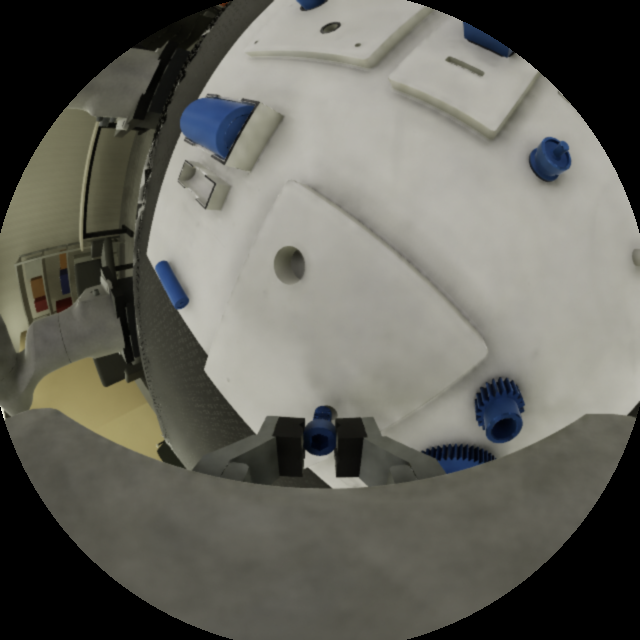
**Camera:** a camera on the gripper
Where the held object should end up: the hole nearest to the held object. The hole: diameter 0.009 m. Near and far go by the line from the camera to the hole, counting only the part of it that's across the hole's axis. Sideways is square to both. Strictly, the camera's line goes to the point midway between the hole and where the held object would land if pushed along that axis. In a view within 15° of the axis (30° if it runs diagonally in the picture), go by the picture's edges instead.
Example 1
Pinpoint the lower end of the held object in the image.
(323, 413)
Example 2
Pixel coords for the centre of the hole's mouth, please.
(329, 413)
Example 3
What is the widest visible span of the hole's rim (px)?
18
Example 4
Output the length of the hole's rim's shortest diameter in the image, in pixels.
12
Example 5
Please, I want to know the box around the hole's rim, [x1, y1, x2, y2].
[321, 405, 337, 420]
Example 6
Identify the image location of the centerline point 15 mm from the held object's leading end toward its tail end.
(321, 426)
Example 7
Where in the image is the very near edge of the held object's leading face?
(327, 406)
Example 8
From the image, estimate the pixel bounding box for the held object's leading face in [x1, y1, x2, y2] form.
[314, 405, 331, 420]
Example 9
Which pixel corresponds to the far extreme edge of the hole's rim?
(325, 417)
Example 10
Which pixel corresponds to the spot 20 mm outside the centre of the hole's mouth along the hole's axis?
(308, 438)
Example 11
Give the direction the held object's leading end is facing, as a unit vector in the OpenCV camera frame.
[0.06, 0.01, 1.00]
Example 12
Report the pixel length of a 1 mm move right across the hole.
2.0
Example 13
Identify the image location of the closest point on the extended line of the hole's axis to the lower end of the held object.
(324, 419)
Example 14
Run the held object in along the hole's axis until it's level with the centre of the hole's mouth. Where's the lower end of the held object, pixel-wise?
(328, 407)
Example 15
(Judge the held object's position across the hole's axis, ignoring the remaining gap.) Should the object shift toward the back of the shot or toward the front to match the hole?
Toward the back
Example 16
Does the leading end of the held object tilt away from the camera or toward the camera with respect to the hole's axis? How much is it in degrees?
28.1° away
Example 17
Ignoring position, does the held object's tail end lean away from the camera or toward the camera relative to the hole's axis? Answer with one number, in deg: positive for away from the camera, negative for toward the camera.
-28.1
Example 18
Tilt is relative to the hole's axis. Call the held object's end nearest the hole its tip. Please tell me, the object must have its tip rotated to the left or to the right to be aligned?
To the right.
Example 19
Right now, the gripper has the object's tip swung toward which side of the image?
Left
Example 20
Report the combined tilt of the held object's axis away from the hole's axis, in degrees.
30.6
